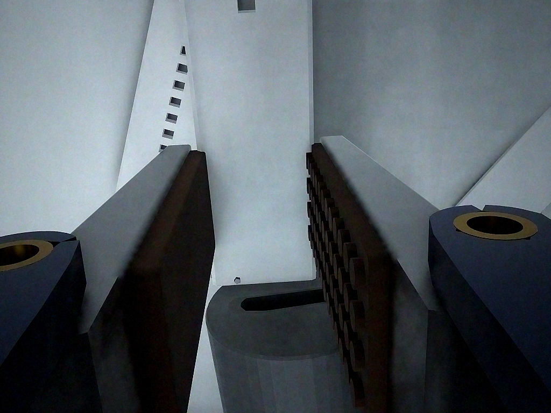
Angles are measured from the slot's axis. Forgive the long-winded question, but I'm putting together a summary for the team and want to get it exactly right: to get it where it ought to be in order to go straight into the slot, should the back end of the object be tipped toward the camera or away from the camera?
Away
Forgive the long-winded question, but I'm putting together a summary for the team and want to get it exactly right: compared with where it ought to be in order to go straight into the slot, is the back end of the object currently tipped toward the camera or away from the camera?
Toward
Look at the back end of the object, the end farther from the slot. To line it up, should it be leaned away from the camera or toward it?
Away
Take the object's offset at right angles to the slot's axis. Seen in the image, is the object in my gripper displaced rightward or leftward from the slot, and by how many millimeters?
Leftward, 6.0 mm
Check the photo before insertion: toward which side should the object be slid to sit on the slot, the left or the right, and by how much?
The right, 6.0 mm
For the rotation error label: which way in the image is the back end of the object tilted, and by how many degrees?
Right, 4°
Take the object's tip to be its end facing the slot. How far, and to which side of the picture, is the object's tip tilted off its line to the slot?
4° to the left
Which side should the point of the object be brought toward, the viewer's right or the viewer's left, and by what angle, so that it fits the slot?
The viewer's right, 4°
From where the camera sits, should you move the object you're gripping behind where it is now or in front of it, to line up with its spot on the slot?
In front
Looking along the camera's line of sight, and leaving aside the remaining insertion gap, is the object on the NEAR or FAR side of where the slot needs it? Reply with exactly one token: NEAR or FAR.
FAR
